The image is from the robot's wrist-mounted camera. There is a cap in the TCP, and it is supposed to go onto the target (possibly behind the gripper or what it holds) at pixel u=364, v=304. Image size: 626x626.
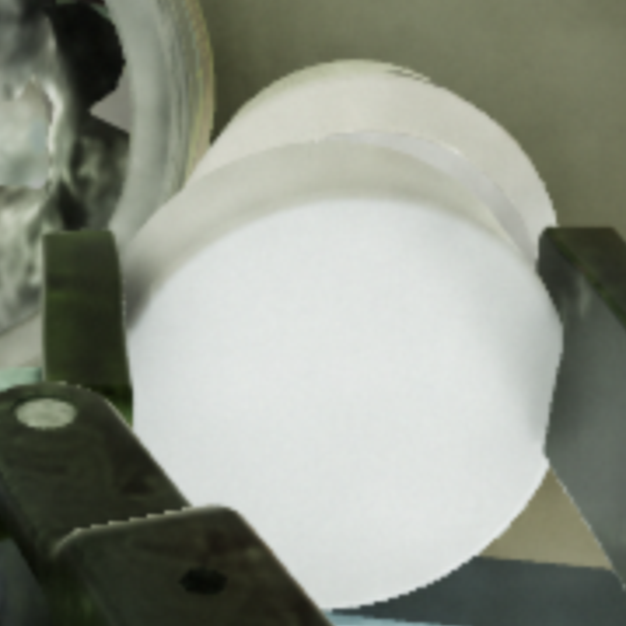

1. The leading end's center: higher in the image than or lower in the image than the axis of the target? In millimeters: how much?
Lower, 1.8 mm

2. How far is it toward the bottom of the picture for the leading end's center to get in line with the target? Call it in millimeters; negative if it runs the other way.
-1.8

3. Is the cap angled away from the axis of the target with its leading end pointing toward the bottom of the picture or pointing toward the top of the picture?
Up

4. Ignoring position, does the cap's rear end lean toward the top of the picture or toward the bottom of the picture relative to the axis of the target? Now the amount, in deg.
Down, 14°

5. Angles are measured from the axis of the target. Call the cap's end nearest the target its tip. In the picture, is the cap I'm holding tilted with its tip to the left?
Yes

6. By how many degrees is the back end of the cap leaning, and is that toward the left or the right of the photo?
10°, toward the right.
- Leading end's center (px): (310, 350)
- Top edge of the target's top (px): (371, 127)
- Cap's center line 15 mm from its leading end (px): (335, 414)
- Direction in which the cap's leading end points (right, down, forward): [-0.05, -0.45, 0.89]

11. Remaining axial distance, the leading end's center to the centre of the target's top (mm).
Can't tell exactly from nearly end-on: about 16 to 37 mm. A side view would settle it.
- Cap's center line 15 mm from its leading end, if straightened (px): (310, 379)
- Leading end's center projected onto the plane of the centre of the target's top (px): (310, 317)
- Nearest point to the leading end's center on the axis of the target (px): (370, 335)
